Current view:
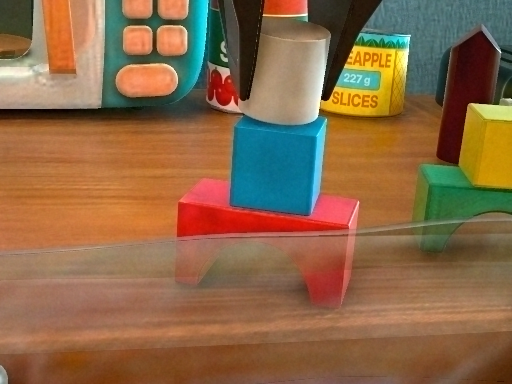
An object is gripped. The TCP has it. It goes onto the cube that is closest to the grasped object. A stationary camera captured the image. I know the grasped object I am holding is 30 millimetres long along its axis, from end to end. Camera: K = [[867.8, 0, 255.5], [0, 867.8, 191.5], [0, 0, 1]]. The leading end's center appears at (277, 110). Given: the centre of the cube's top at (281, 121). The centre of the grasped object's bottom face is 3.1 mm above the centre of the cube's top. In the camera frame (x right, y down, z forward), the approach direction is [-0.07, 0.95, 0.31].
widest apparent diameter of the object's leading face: 81 px
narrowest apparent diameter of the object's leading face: 27 px
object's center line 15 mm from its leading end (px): (283, 70)
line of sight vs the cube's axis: 77 degrees
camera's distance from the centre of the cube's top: 30.6 cm
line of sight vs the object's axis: 70 degrees
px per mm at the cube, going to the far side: 0.7
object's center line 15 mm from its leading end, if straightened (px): (281, 68)
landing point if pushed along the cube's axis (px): (277, 119)
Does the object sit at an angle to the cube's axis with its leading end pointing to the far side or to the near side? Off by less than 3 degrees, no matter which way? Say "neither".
far side
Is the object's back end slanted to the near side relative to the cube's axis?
yes
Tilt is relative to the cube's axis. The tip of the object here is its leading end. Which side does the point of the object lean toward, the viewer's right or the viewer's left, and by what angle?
The viewer's left, 3°
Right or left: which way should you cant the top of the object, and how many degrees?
Left, 3 degrees
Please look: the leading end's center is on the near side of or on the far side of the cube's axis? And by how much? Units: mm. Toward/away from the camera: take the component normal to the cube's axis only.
3.0 mm to the far side
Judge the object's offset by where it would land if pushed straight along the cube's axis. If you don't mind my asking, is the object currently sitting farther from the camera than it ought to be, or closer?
farther
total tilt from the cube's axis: 8 degrees
